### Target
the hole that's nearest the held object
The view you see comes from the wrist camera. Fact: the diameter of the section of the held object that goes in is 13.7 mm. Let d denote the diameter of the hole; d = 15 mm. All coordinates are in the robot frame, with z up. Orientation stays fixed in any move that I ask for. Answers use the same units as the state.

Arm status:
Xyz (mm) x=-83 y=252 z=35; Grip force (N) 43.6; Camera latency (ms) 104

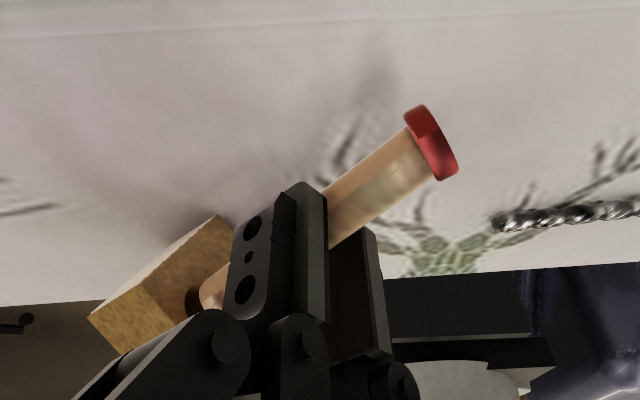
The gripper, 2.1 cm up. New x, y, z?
x=-83 y=252 z=56
